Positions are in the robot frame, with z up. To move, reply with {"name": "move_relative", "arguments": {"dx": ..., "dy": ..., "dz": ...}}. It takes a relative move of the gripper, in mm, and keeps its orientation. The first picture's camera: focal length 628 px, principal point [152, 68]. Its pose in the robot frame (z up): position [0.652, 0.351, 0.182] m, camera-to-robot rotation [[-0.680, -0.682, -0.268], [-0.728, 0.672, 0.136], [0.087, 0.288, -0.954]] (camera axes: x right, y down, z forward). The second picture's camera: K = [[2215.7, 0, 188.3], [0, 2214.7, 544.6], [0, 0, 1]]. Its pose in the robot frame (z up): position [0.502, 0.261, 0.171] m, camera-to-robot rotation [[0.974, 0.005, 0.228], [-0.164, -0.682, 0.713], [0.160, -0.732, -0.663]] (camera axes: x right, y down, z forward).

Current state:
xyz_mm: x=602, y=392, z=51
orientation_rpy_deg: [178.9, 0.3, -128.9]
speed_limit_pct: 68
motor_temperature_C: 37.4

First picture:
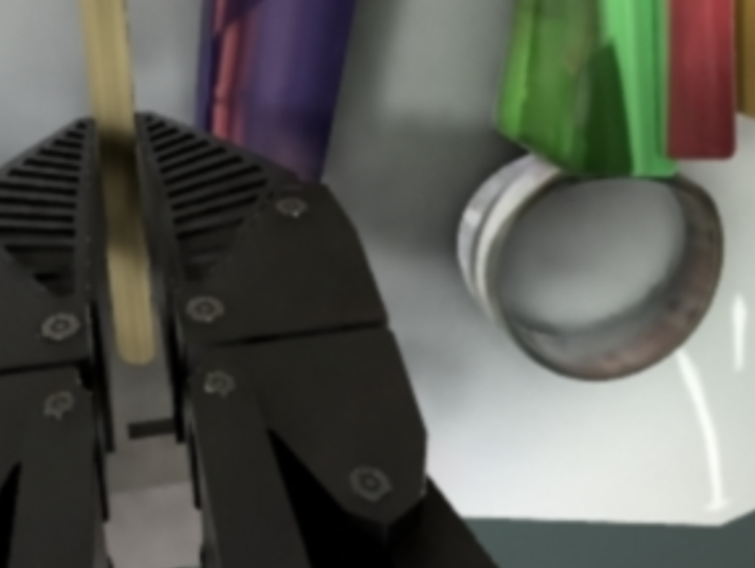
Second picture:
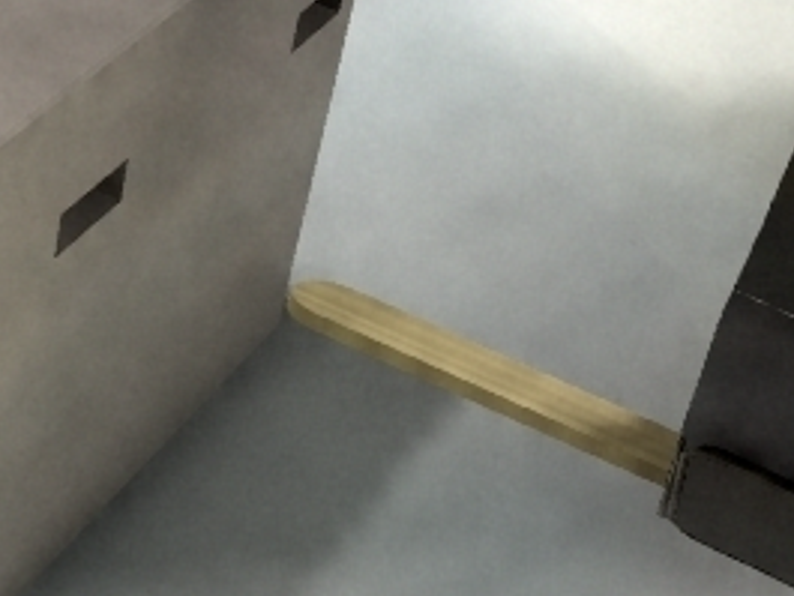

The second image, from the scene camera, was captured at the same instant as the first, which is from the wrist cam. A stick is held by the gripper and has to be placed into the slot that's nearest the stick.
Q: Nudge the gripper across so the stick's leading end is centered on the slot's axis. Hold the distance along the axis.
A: {"name": "move_relative", "arguments": {"dx": -1, "dy": -1, "dz": 0}}
